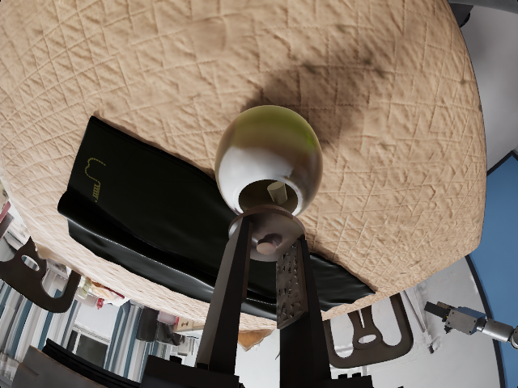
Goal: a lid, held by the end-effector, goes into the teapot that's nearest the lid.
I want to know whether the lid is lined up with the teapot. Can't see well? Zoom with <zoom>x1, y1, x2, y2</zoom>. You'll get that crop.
<zoom>210, 140, 350, 280</zoom>
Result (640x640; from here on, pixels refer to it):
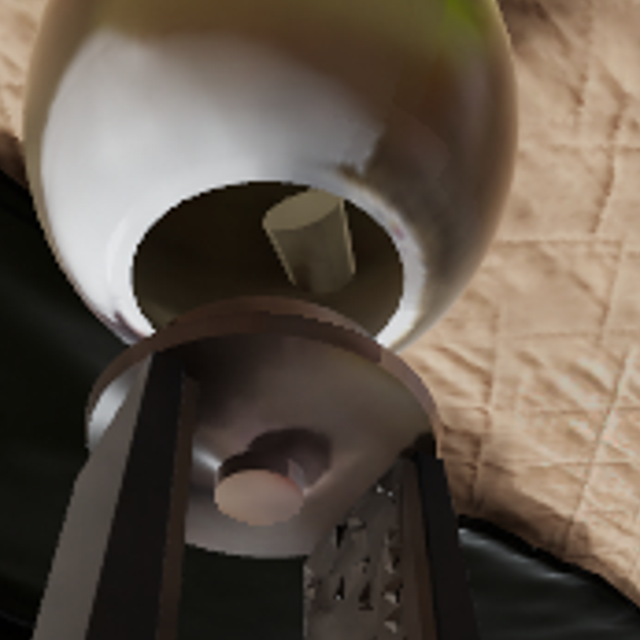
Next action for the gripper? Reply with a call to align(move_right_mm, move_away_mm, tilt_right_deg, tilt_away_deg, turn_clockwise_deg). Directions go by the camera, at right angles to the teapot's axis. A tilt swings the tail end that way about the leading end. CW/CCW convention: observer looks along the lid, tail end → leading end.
align(-0.2, -2.7, 1, 5, 0)
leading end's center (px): (265, 394)
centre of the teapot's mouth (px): (267, 286)
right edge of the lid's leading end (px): (396, 399)
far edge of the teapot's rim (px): (264, 374)
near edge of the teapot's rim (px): (269, 180)
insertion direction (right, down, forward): [0.05, -0.69, 0.72]
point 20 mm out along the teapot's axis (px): (264, 396)
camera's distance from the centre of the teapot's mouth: 14.6 cm
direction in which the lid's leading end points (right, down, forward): [0.07, -0.62, 0.78]
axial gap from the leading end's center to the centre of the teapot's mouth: 18 mm
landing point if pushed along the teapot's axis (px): (268, 299)
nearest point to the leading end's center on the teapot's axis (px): (264, 382)
